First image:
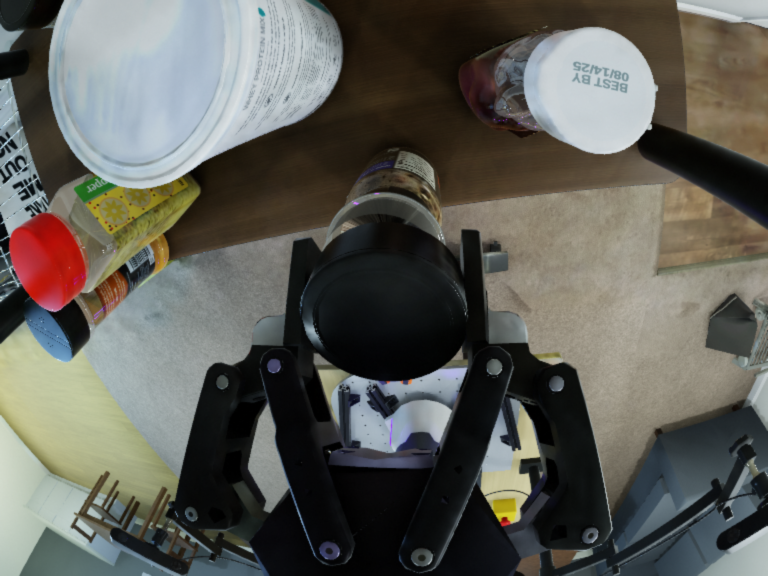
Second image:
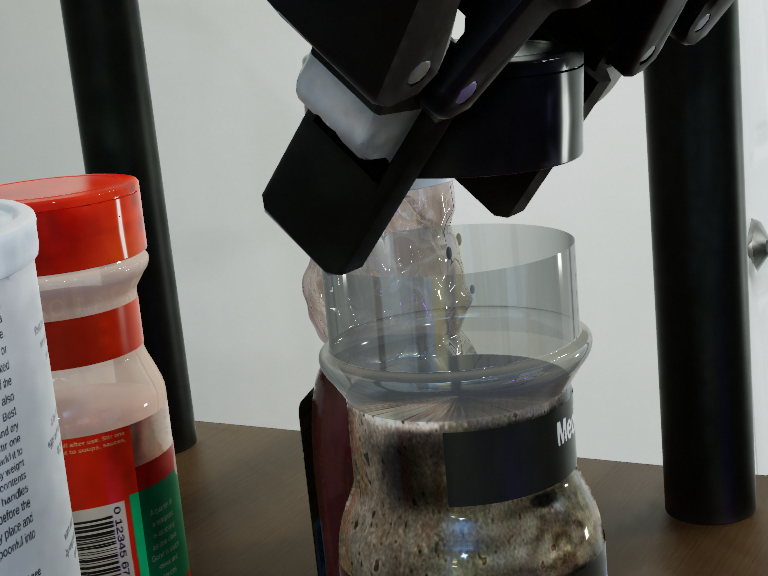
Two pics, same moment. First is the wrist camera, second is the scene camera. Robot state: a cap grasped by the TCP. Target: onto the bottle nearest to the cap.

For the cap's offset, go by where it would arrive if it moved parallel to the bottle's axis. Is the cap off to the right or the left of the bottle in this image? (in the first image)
The right

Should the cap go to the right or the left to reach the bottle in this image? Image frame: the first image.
The left

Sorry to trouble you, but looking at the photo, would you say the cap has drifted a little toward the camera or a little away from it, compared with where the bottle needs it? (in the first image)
toward

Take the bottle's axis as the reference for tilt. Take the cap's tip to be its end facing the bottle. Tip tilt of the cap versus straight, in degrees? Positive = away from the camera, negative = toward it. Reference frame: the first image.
-4°

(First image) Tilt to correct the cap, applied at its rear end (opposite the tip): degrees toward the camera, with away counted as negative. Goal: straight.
4°

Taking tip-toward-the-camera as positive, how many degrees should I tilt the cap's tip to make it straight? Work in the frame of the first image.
-4 degrees
